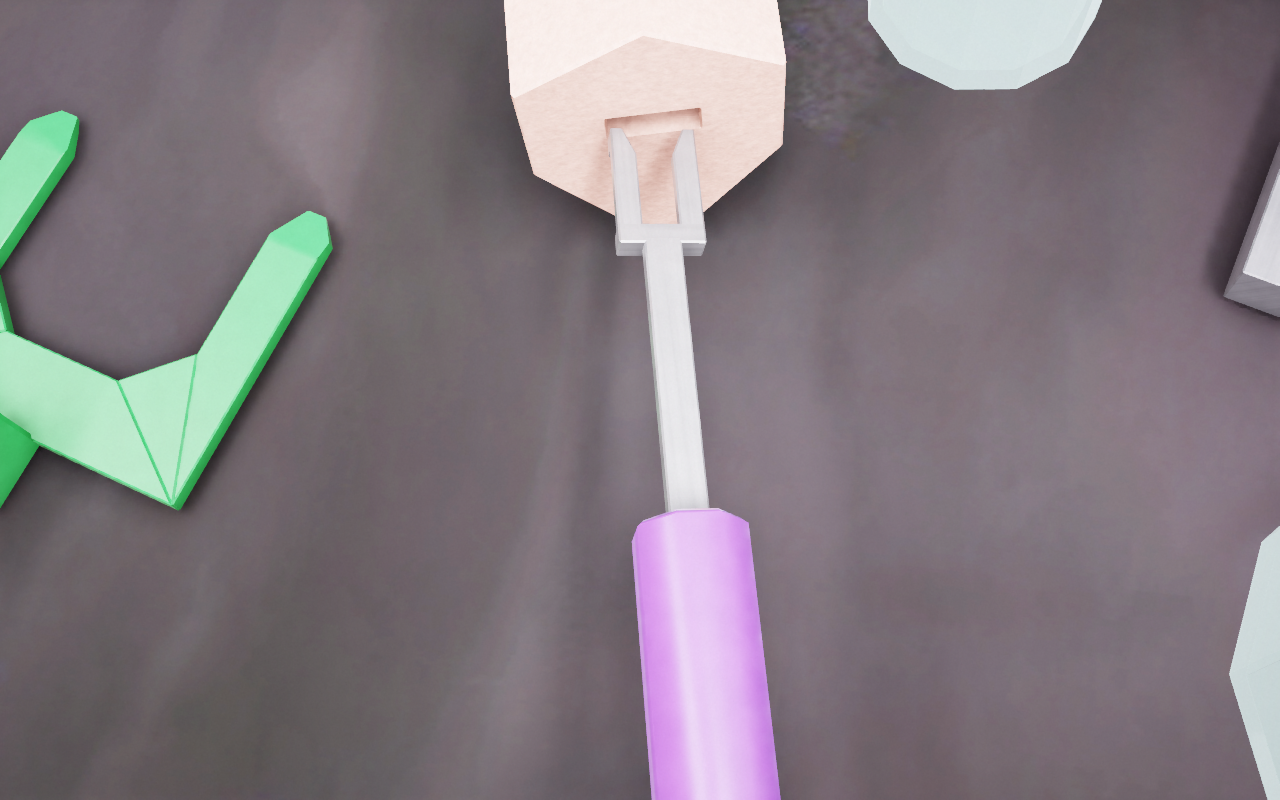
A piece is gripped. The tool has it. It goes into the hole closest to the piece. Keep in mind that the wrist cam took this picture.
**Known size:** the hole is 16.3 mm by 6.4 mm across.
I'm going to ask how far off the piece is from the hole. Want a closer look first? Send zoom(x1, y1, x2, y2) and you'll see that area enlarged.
zoom(480, 40, 840, 400)
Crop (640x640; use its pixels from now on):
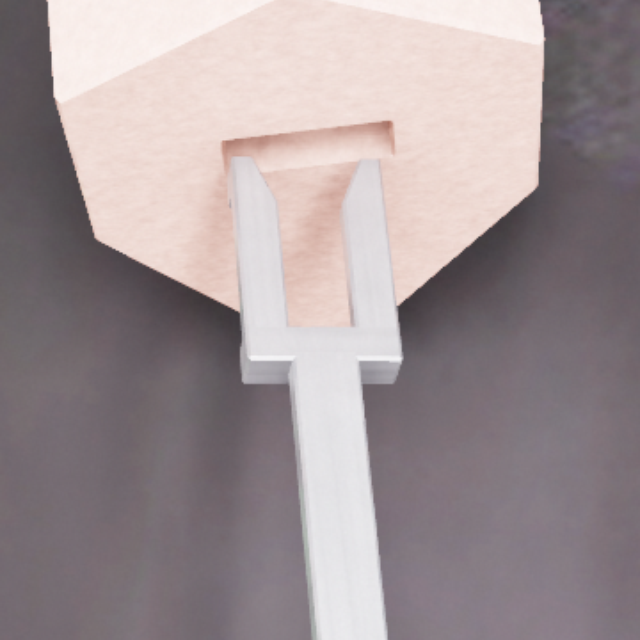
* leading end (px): (303, 168)
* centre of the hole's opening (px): (308, 148)
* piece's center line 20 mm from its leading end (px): (320, 352)
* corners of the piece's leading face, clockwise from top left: (231, 154), (380, 156), (373, 183), (226, 180)
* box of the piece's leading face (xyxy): [226, 154, 380, 183]
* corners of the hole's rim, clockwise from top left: (218, 140), (393, 119), (395, 156), (225, 176)
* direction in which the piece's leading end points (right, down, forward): [-0.08, -0.90, 0.42]
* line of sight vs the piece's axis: 54 deg
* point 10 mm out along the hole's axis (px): (318, 242)
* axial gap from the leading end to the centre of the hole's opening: 2.3 mm
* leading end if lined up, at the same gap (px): (310, 169)
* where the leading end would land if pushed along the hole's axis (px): (300, 147)
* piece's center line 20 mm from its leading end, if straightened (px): (324, 360)
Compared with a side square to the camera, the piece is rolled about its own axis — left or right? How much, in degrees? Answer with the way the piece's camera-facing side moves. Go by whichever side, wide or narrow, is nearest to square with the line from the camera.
11 deg right
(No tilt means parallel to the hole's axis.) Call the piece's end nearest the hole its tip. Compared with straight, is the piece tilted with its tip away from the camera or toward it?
It's tilted with its tip away from the camera.
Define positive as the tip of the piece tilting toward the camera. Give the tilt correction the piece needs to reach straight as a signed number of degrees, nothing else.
5
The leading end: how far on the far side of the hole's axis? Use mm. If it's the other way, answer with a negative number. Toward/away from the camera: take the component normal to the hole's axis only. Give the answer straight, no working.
-0.3
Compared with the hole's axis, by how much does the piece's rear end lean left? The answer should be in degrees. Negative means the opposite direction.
1
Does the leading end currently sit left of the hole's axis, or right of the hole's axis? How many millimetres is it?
0.7 mm left
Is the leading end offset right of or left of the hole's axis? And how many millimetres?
0.7 mm left
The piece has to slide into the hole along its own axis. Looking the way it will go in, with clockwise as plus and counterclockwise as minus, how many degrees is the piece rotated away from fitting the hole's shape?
+12°
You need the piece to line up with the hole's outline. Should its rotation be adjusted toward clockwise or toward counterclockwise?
It should be adjusted toward counterclockwise.
